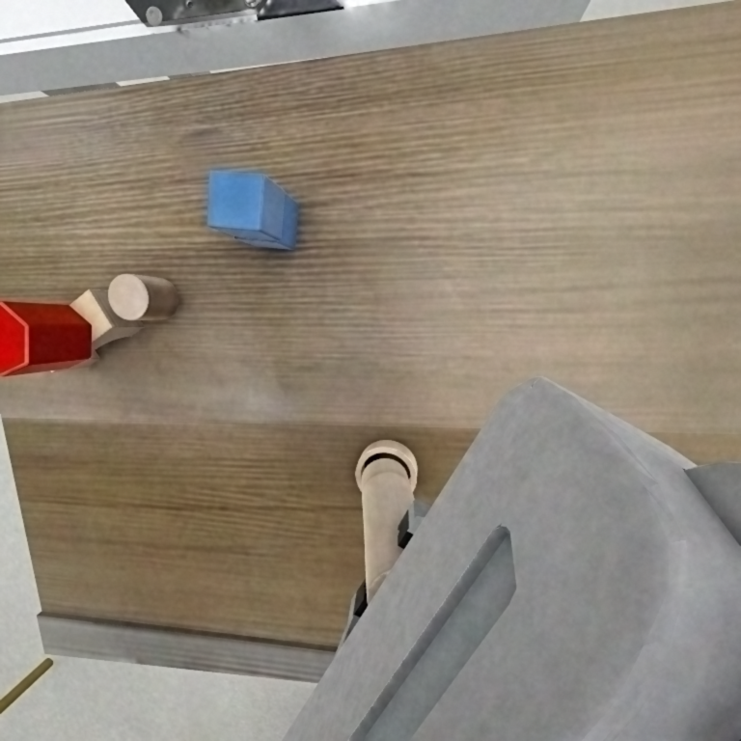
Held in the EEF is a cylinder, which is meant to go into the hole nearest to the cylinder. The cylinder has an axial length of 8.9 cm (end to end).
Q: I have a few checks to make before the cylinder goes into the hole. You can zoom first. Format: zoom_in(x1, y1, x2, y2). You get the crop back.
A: zoom_in(300, 370, 500, 570)
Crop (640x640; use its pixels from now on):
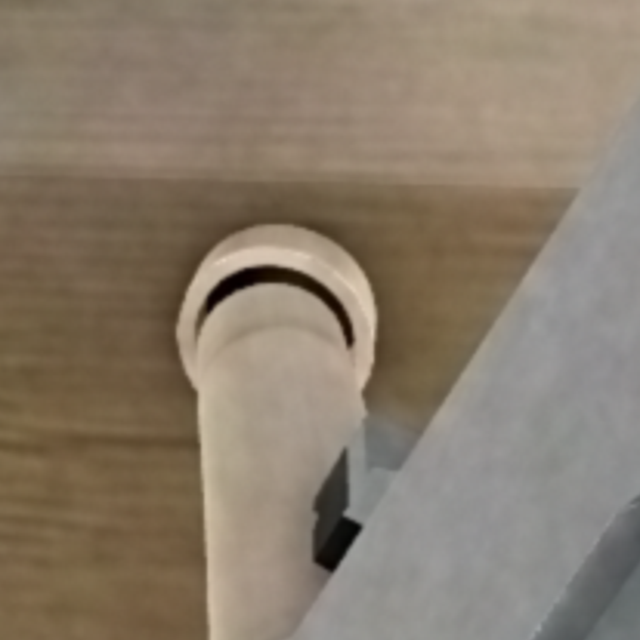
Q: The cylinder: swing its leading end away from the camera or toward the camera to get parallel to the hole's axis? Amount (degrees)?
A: Away, 2°
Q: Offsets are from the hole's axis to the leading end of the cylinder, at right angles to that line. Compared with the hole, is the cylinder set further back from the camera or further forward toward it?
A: Further forward
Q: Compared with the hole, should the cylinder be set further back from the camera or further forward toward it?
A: Further back
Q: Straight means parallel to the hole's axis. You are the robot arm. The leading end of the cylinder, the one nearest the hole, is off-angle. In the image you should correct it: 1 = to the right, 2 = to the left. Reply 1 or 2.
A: 1
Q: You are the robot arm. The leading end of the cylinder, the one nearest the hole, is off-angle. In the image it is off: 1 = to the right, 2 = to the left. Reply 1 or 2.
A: 2
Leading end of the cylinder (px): [270, 349]
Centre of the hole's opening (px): [274, 342]
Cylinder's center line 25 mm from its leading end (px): [282, 424]
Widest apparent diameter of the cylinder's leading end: 148 px
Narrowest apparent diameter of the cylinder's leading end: 134 px
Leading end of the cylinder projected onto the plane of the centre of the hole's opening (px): [275, 333]
